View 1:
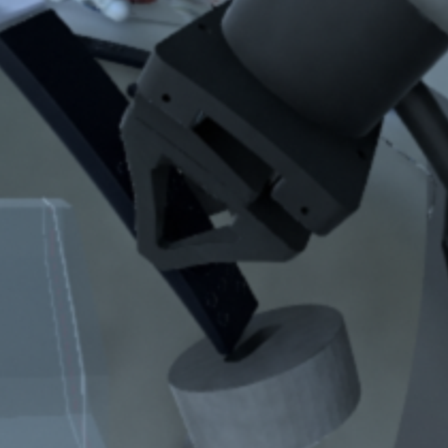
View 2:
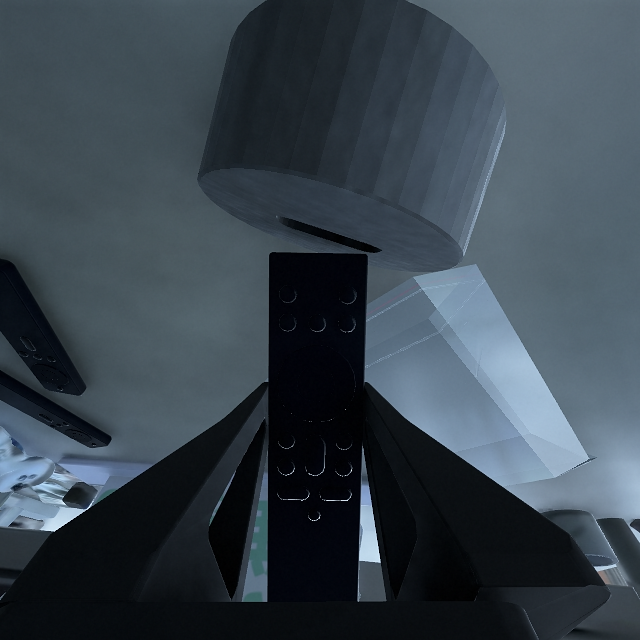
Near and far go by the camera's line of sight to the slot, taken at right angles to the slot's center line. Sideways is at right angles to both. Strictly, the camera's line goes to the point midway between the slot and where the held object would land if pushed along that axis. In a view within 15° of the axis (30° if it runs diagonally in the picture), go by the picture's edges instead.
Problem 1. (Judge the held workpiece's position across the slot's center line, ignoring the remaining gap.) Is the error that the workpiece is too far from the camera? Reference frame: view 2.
Yes
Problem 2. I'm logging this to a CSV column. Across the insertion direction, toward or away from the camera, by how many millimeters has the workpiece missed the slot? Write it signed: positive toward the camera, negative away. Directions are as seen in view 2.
-7.5
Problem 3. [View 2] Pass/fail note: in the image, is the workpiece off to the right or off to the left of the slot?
Off to the left
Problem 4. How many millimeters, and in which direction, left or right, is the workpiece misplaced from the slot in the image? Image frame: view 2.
1.9 mm, left
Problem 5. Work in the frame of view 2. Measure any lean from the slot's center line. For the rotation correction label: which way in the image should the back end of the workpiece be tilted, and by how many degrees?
Left, 15°
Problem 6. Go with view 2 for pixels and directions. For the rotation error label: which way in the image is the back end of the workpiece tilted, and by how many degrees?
Right, 15°
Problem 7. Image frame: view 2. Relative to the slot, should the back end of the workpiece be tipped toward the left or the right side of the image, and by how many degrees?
Toward the left side, 15 degrees
